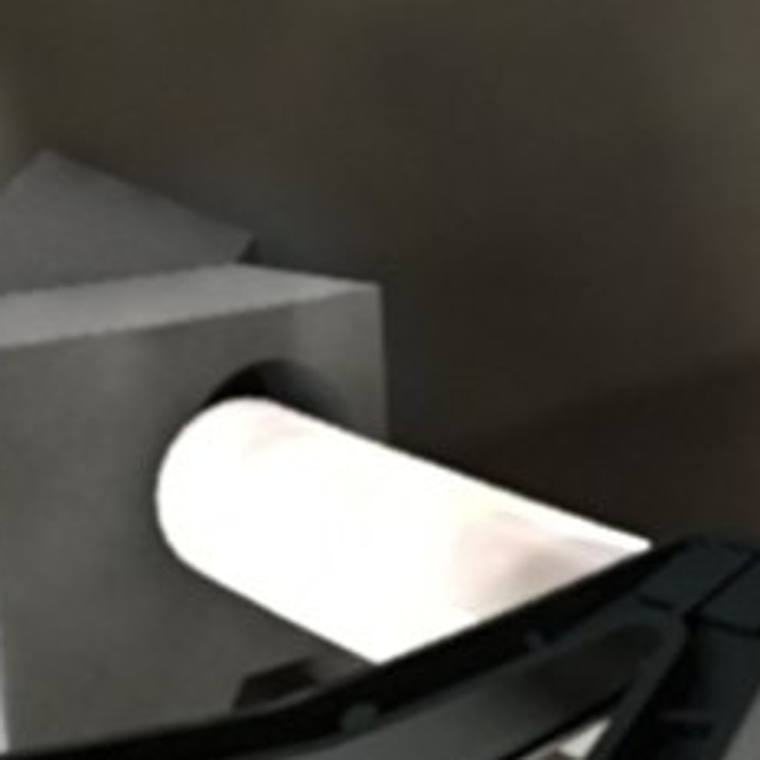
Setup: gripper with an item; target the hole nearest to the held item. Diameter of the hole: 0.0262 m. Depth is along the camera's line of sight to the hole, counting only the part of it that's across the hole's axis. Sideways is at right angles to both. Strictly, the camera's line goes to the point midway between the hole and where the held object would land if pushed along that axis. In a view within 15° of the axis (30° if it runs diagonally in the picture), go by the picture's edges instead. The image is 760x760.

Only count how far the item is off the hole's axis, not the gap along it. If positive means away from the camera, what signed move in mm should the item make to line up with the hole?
+4.6 mm

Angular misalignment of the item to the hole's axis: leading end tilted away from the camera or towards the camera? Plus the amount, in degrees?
5° away

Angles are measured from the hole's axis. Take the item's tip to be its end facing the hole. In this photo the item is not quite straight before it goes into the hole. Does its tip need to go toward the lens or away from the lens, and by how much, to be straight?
Toward the lens, 5°

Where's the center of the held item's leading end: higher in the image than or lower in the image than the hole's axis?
lower

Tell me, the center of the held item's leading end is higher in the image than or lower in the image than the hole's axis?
lower

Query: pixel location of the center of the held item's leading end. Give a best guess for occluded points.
(240, 488)

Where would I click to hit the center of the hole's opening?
(272, 455)

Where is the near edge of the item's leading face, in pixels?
(163, 457)

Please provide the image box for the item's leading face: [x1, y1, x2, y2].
[155, 399, 320, 575]

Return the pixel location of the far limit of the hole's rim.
(344, 485)

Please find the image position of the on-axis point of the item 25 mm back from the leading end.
(335, 532)

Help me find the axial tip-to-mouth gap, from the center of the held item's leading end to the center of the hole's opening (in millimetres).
3.0

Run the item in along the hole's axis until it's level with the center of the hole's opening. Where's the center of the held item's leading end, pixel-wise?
(228, 483)

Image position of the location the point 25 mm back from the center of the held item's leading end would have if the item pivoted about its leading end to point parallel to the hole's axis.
(351, 536)

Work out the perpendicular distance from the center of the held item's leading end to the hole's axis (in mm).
7.3
